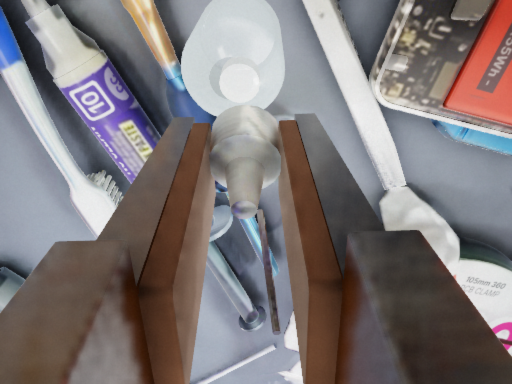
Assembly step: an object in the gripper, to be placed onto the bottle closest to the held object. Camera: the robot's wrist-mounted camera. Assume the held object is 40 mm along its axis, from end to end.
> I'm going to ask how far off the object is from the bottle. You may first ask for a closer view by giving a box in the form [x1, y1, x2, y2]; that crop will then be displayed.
[120, 20, 410, 310]
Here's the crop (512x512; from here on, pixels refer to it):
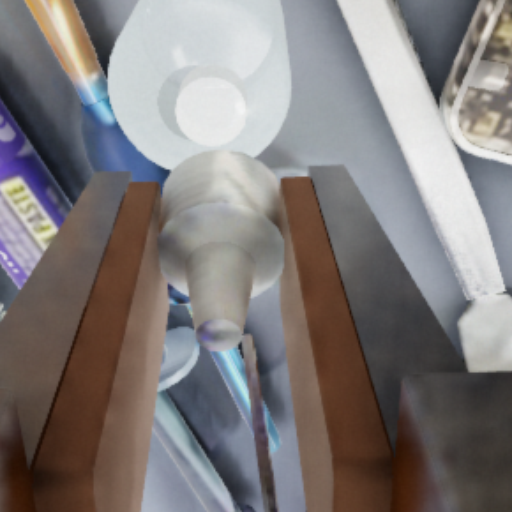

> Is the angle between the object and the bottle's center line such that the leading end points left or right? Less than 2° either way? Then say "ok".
ok

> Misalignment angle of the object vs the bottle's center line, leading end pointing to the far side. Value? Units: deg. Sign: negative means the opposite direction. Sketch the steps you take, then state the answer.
If it were straight, the object would be seen about 26° from end-on
It's seen about 36° from end-on
Its tail end leans 36 - 26 = 10° to the far side, so its leading end points to the near side
Final answer: -10

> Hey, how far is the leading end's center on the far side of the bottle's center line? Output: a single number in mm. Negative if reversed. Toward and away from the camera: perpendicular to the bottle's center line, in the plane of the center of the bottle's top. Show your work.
Leading end at [222, 201], bottle at [211, 112]
Gap along the axis ≈ 26.9 mm
Pushed straight on, it lands at [226, 115]
Its miss has a component of 1.4 px to the far side
Scale that way ≈ 7.18 px/mm
Offset = 1.4 / 7.18 = 0.2 mm
Final answer: 0.2

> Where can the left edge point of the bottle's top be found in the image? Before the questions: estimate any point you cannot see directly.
[175, 109]

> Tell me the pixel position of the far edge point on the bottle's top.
[208, 146]

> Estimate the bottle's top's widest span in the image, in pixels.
72 px

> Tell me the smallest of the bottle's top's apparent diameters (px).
68 px

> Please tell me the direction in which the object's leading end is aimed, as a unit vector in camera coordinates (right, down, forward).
[0.00, -0.69, 0.72]

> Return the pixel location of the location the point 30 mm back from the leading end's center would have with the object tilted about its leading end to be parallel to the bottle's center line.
[213, 377]
